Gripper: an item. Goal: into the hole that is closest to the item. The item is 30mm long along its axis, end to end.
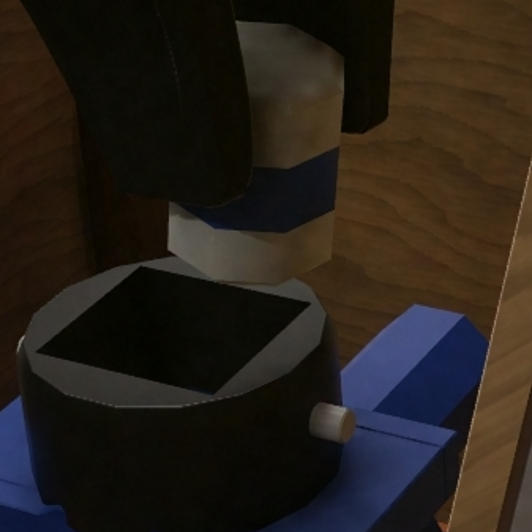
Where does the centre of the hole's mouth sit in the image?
(174, 327)
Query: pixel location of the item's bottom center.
(250, 247)
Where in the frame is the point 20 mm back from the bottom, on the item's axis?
(256, 122)
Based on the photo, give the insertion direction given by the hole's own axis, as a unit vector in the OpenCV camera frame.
[0.06, 0.87, 0.48]
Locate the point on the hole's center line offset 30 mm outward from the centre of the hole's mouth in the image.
(154, 140)
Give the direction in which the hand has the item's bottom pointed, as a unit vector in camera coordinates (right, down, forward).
[-0.06, 0.82, 0.57]
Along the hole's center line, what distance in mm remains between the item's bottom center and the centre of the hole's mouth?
18 mm
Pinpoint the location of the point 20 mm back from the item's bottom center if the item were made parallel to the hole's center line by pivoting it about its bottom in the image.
(238, 115)
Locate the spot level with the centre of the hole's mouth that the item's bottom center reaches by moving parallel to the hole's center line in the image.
(260, 362)
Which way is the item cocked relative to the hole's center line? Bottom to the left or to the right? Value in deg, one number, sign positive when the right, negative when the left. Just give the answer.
-7
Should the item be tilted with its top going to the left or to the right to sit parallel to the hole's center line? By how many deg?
7 deg left
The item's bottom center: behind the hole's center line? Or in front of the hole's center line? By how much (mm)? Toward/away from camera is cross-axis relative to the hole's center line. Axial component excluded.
12 mm in front
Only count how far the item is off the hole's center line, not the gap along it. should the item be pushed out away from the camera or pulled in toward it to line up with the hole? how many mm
pushed out away from the camera, 12 mm
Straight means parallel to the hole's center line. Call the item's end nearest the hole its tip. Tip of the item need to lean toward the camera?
Yes
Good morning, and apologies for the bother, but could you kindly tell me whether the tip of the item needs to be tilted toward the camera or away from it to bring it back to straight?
Toward
